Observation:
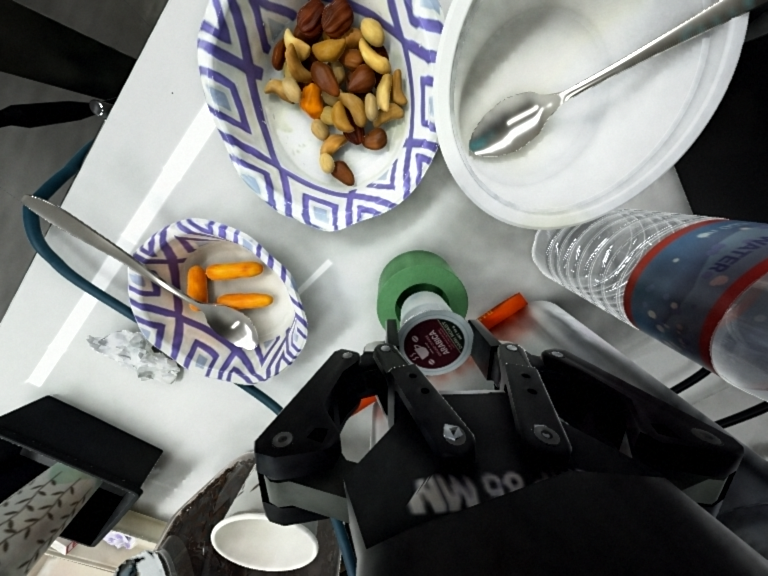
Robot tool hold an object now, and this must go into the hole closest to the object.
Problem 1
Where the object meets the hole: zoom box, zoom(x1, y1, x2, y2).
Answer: zoom(360, 250, 480, 370)
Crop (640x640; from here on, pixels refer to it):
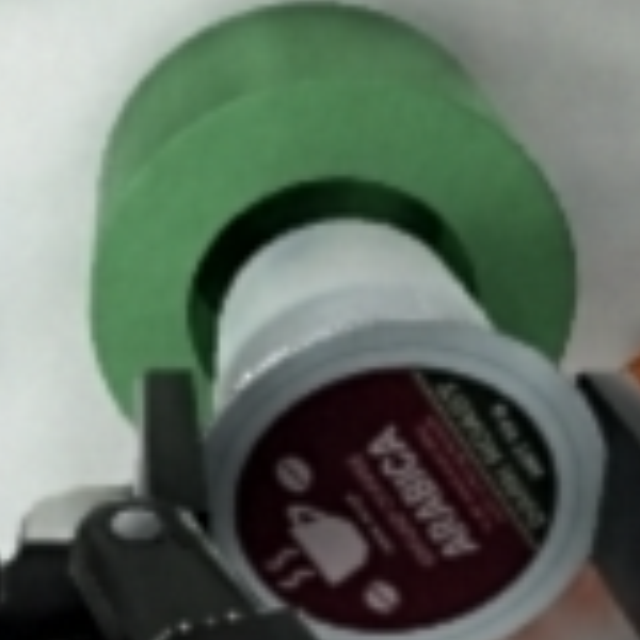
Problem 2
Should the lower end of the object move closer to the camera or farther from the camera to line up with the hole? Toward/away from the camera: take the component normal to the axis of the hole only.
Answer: closer
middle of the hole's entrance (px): (331, 311)
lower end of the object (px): (339, 326)
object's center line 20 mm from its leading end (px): (360, 397)
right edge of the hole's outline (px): (475, 274)
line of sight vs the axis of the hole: 29 deg
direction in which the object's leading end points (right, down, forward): [0.00, -0.39, 0.92]
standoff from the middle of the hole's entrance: 1.2 mm
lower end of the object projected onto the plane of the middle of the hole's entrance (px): (338, 323)
